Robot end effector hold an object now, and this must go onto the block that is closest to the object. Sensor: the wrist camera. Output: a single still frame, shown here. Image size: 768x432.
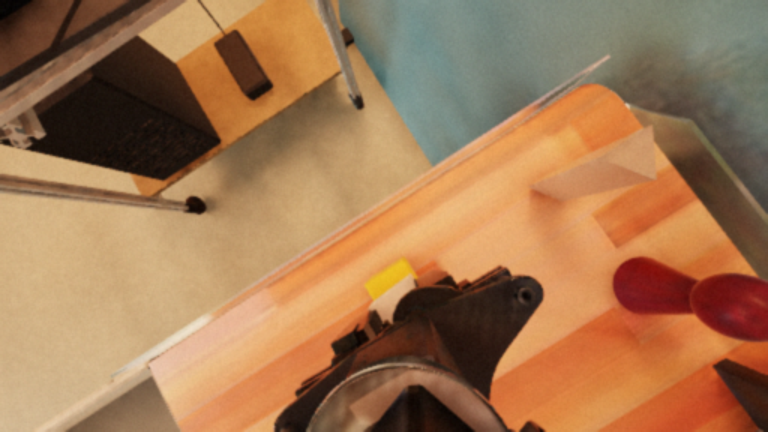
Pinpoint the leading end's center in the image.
(406, 308)
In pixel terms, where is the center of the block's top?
(396, 292)
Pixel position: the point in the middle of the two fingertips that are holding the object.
(406, 309)
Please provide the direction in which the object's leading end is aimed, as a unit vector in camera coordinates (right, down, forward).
[0.10, 0.08, 0.99]
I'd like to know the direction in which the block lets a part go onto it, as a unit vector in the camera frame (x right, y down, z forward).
[0.08, 0.07, 0.99]
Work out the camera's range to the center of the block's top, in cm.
17.7 cm
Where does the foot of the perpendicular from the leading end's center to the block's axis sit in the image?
(396, 295)
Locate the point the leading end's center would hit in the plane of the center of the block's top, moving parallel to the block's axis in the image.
(406, 304)
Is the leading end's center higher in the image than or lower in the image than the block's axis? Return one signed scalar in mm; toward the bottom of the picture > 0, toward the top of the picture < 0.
7
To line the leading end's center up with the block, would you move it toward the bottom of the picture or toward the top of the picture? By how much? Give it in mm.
up, 7 mm
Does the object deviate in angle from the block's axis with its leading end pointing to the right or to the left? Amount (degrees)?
Unclear from this view: somewhere between 27° left and 9° right. A closer look or another angle would help.
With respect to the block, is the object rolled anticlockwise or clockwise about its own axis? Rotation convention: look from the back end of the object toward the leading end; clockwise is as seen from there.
anticlockwise
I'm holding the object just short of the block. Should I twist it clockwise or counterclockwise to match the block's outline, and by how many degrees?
Clockwise, 5 degrees.
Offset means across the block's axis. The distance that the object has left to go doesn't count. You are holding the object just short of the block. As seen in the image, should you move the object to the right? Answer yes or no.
No
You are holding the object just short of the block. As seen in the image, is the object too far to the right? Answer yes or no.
Yes
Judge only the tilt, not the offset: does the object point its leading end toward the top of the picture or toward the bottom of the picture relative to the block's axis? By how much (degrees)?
Can't tell exactly from this view: probably between 21° up and 15° down. I'd look again from closer, or from another side.
